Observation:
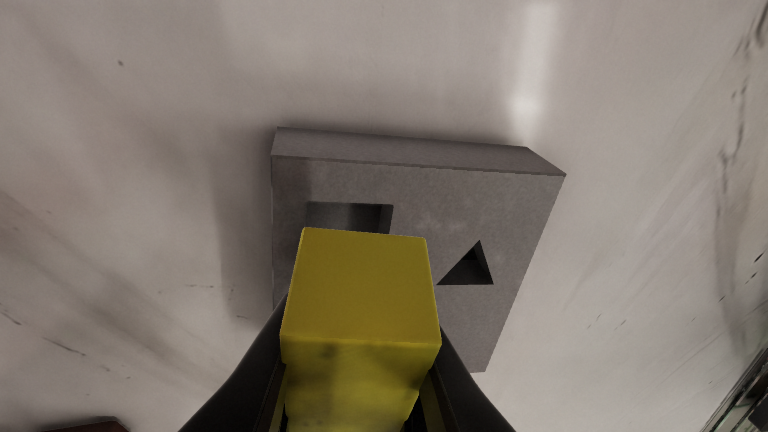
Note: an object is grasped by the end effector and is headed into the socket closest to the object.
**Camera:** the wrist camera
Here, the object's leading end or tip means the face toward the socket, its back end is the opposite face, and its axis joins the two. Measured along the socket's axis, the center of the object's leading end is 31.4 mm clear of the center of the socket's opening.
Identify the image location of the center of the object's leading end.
(354, 303)
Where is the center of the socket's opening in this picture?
(343, 270)
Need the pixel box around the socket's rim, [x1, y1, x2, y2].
[300, 201, 394, 327]
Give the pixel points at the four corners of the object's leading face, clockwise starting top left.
(302, 224), (426, 235), (390, 356), (302, 352)
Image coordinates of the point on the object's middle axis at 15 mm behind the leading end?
(352, 351)
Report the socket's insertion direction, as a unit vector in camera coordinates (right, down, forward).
[-0.18, -0.50, 0.85]
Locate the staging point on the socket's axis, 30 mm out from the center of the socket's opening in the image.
(351, 331)
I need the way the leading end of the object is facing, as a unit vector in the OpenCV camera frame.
[-0.02, -0.65, 0.76]
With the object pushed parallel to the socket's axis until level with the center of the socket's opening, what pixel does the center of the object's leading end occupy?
(345, 242)
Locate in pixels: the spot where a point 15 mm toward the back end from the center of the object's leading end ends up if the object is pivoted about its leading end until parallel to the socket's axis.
(361, 344)
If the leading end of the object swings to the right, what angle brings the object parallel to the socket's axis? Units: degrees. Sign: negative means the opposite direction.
-9
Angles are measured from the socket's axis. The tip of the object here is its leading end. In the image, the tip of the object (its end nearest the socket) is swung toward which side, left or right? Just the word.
right
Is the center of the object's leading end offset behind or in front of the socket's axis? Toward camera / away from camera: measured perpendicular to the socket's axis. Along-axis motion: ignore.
In front
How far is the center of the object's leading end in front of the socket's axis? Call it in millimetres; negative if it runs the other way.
13
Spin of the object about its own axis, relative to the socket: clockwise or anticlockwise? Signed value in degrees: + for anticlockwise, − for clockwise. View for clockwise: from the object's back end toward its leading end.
1
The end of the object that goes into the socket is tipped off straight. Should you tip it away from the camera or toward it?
away
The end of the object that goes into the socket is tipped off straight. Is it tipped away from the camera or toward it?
toward
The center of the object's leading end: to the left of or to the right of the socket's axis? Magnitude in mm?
2 mm right
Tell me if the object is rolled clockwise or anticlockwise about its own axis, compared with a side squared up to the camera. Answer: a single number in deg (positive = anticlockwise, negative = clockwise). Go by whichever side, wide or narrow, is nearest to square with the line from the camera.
-4
